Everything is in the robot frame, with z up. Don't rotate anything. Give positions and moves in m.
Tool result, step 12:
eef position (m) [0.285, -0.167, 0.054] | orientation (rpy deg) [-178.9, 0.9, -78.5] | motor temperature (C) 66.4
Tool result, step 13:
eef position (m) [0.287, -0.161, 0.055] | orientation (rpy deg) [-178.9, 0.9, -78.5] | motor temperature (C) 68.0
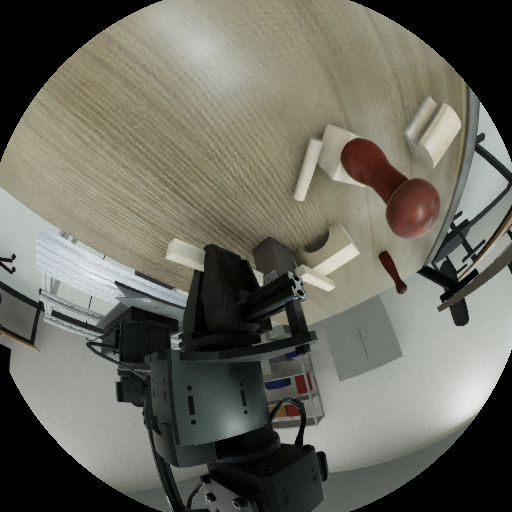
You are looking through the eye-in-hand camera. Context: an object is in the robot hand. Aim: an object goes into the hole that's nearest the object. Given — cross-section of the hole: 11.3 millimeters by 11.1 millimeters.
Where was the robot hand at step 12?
[0.285, -0.167, 0.054]
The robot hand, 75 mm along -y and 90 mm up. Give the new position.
[0.287, -0.236, 0.145]
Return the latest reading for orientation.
[-178.9, 0.9, -78.5]
